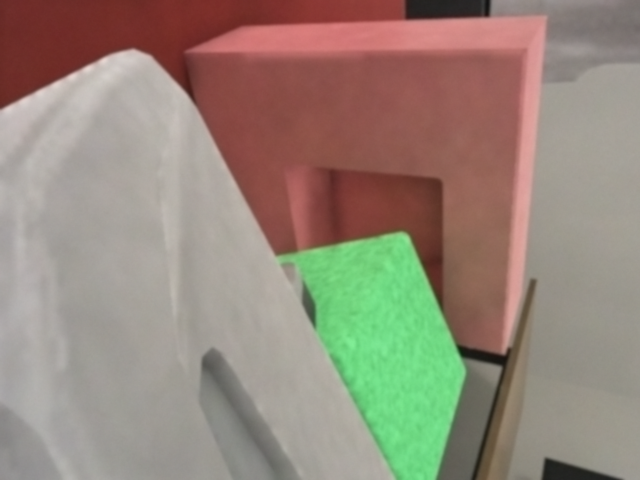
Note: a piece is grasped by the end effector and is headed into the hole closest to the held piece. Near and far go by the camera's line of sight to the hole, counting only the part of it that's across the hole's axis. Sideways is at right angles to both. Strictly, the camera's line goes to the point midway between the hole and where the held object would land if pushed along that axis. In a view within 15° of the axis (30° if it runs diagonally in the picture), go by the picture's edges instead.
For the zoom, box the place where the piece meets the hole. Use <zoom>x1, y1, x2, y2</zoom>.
<zoom>180, 40, 560, 420</zoom>
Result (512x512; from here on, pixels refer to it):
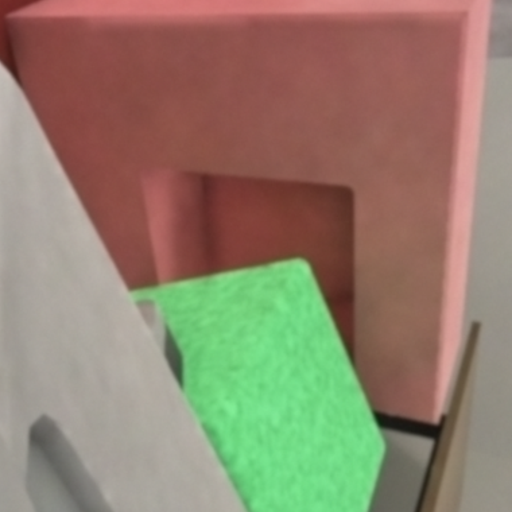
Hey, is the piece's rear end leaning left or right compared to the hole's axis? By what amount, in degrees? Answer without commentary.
Right, 2 degrees
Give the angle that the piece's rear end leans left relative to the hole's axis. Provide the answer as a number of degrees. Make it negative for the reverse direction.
-2
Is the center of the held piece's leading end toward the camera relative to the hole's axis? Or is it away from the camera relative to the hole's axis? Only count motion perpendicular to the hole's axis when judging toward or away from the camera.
Away
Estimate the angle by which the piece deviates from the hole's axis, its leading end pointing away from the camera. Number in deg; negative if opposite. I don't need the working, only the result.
1
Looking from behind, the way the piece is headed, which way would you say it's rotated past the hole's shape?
Counterclockwise.
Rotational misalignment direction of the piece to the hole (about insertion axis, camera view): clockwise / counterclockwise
counterclockwise
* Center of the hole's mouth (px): [248, 273]
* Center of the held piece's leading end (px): [246, 367]
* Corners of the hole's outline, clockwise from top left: [138, 166], [354, 186], [354, 376], [168, 339]
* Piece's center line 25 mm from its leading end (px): [209, 434]
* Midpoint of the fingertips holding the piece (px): [201, 461]
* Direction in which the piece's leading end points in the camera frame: [0.40, -0.52, 0.75]
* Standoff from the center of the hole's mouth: 20.3 mm
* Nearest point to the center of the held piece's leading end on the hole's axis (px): [218, 316]
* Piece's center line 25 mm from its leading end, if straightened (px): [205, 434]
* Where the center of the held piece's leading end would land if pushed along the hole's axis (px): [273, 321]
